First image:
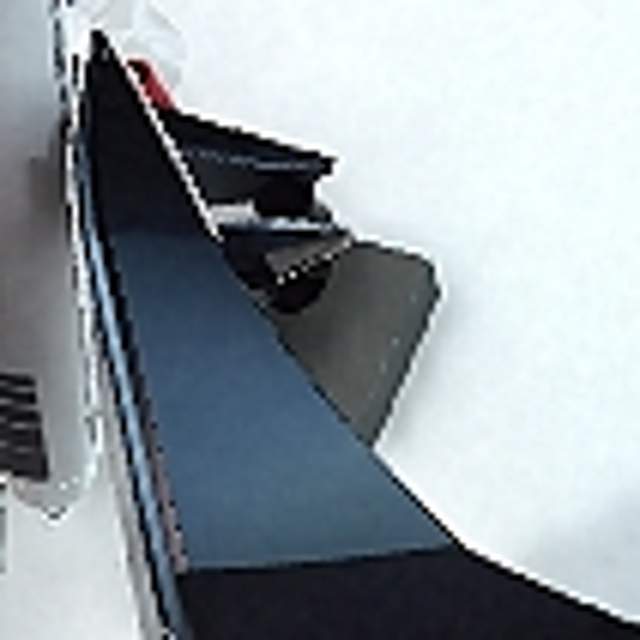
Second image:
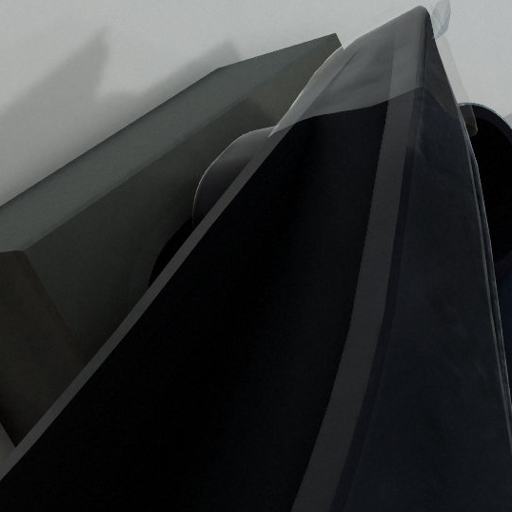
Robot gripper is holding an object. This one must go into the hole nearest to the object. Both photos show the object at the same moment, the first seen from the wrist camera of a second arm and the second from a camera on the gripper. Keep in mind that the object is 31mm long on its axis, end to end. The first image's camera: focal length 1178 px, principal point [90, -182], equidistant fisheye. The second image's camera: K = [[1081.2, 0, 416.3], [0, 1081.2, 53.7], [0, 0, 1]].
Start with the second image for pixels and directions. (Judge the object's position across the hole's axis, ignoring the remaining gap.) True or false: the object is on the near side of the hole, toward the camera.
True
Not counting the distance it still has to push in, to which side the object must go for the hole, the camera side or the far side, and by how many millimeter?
To the far side, 1 mm.
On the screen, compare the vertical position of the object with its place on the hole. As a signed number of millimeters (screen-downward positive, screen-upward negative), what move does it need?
+8 mm
